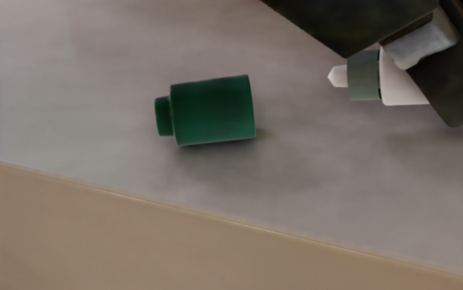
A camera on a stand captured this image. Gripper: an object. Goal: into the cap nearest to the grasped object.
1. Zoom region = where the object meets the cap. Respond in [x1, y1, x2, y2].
[210, 0, 440, 230]
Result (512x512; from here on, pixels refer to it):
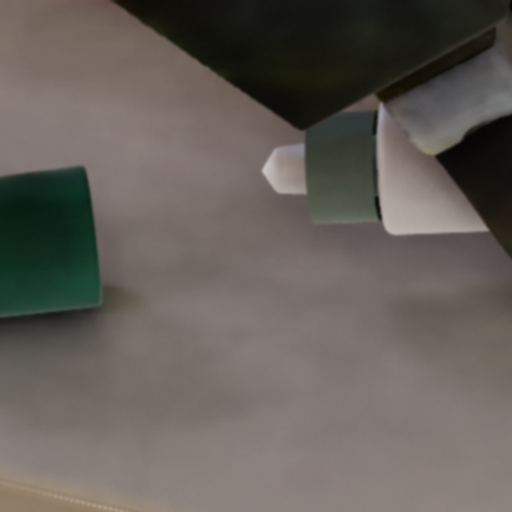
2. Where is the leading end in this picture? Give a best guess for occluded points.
(261, 170)
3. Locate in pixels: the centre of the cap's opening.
(93, 235)
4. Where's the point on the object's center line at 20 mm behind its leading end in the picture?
(415, 164)
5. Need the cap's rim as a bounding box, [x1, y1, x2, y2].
[85, 171, 101, 299]
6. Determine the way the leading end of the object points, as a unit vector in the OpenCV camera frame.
[-0.97, 0.03, 0.24]
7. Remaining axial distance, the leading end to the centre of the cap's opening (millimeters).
22.9 mm
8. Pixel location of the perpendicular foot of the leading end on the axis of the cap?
(266, 214)
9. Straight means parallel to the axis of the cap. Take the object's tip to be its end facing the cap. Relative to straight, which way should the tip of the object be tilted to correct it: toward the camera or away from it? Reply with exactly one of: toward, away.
toward
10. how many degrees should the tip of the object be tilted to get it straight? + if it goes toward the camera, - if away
+14°
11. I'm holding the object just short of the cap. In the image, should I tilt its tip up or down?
Down
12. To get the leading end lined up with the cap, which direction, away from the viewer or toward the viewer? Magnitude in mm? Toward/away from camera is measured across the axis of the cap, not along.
Unclear from this view: somewhere between 9.0 mm toward and 14.0 mm away. A closer look or another angle would help.
